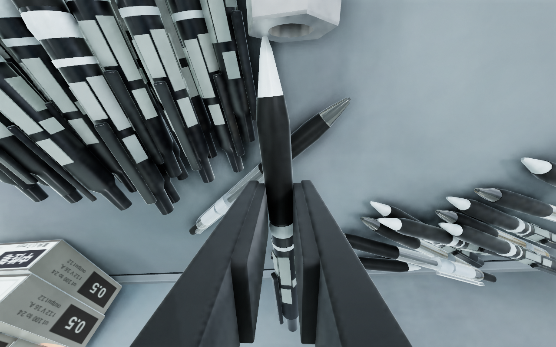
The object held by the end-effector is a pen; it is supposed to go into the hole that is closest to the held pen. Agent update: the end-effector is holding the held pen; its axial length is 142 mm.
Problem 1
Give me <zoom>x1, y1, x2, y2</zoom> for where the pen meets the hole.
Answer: <zoom>180, 0, 370, 190</zoom>
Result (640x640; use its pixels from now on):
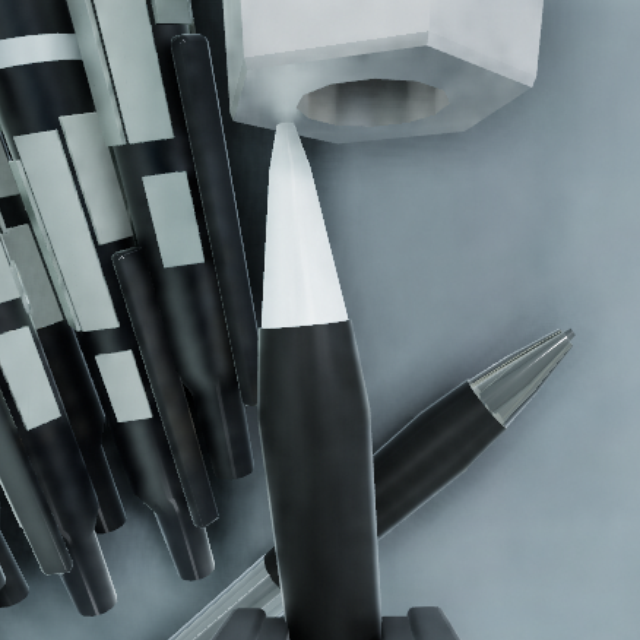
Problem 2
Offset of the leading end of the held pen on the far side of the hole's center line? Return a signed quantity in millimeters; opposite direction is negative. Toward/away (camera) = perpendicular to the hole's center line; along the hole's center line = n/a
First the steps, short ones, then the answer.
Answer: Leading end at [285, 124], hole at [372, 105]
Gap along the axis ≈ 0.6 mm
Pushed straight in, it lands at [285, 115]
Its miss has a component of 8.4 px further from the camera
Scale that way ≈ 3.82 px/mm
Offset = 8.4 / 3.82 = 2.2 mm
Answer: 2.2
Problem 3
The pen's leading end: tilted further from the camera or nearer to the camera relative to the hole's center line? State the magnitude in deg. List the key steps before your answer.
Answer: If it were straight, the pen would be seen about 77° from end-on
It's seen about 78° from end-on
Its rear end leans 78 - 77 = 1° further from the camera, so its leading end points nearer to the camera
Answer: Nearer, 1 degree
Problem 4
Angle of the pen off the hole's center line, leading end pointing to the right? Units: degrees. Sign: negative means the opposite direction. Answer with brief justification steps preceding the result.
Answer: Leading end at [285, 124]
30 mm back along its center line: [319, 482]
If it were straight, that would be at [298, 486]
The difference has a component of 21.2 px to the right
At about 9.9 px/mm, that's 21.2 / 9.9 = 2.1 mm
Its rear end leans asin(2.1 / 30) = 4° that way, so its leading end points to the left
Answer: -4
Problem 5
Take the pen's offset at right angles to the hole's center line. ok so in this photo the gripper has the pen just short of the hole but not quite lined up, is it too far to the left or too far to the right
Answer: too far to the left
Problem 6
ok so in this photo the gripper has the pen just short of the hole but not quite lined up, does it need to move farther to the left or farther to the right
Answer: farther to the right
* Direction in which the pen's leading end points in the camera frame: [-0.09, -0.90, -0.42]
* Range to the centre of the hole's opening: 6.1 cm
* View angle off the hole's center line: 76 degrees
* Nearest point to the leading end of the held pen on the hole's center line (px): [372, 115]
